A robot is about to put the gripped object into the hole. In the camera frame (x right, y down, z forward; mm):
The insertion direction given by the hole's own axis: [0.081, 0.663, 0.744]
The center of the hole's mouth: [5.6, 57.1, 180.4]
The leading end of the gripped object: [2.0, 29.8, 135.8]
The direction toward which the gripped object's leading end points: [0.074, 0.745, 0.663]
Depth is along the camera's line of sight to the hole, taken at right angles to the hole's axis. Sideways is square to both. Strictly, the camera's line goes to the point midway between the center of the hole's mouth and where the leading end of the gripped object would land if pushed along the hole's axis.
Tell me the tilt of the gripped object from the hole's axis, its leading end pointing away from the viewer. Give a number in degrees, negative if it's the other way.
-6
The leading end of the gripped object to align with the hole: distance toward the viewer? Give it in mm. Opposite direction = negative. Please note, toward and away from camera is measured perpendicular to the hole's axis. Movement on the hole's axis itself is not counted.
-9.2
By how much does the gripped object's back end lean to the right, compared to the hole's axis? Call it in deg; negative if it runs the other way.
1
